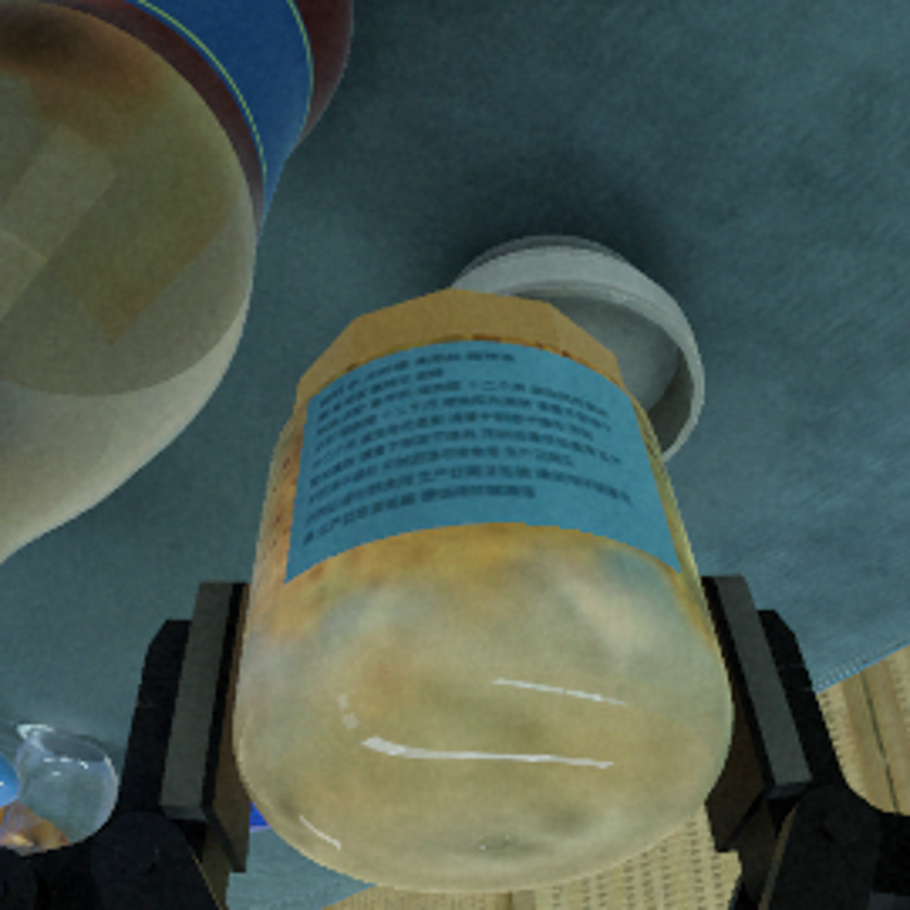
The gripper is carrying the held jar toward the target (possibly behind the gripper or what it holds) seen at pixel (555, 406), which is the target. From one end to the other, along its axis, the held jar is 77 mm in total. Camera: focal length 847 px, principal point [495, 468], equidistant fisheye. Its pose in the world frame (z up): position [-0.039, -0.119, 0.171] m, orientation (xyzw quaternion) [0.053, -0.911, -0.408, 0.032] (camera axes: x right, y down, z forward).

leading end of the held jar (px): [462, 436]
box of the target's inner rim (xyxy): [416, 296, 693, 496]
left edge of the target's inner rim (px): [416, 413]
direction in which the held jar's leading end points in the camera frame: [-0.07, -0.68, 0.73]
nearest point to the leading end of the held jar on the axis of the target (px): [565, 516]
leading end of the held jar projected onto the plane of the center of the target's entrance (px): [464, 325]
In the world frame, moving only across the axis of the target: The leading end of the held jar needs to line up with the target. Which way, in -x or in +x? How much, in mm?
-x, 23.2 mm
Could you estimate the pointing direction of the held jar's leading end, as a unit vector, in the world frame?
[0.05, 0.09, -0.99]
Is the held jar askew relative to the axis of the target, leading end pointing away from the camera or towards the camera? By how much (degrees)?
away, 4.9 degrees
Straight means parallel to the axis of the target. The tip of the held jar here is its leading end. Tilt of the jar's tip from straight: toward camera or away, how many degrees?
Away, 4.9°
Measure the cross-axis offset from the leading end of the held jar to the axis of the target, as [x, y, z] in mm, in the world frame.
[-23.2, 21.5, 0.0]
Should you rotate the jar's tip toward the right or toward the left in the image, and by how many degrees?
Toward the right, 3.5°
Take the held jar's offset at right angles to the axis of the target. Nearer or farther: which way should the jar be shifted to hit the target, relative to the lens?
Farther
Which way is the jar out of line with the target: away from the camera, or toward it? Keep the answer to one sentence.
It is out of line toward the camera.
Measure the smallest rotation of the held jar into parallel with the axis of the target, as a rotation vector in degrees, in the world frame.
[-5, 3, 0]
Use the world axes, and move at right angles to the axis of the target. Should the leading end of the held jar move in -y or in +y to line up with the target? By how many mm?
+y, 21.5 mm
